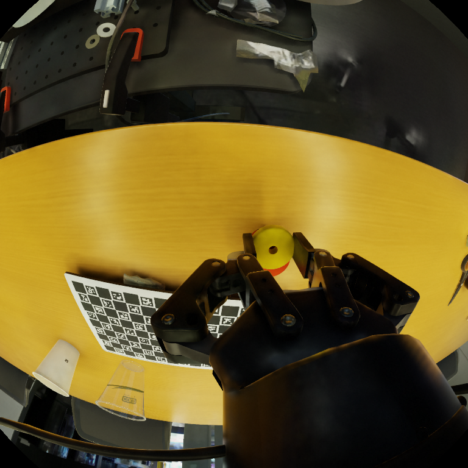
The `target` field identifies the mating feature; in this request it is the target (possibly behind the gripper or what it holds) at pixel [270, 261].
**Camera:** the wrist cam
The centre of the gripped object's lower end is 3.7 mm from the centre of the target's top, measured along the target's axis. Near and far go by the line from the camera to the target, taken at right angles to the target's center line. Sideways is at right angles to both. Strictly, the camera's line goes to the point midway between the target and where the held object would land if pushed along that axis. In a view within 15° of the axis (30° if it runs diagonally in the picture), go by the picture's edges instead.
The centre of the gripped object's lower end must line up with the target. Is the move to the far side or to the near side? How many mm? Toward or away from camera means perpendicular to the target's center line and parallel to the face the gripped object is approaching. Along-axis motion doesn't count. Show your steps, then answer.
Leading end at (271, 245), target at (270, 261)
Gap along the axis ≈ 3.7 mm
Pushed straight on, it lands at (270, 243)
Its miss has a component of 17.2 px to the near side
Scale that way ≈ 0.95 px/mm
Offset = 17.2 / 0.95 = 18.1 mm
Answer: Far side, 18.1 mm
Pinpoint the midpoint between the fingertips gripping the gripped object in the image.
(271, 243)
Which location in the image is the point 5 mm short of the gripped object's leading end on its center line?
(272, 247)
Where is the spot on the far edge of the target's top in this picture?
(276, 276)
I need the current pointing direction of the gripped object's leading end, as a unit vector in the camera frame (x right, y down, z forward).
[-0.02, -0.39, 0.92]
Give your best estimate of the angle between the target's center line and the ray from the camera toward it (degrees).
35°
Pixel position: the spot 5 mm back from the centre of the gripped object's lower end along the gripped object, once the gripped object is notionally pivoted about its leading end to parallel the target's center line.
(272, 248)
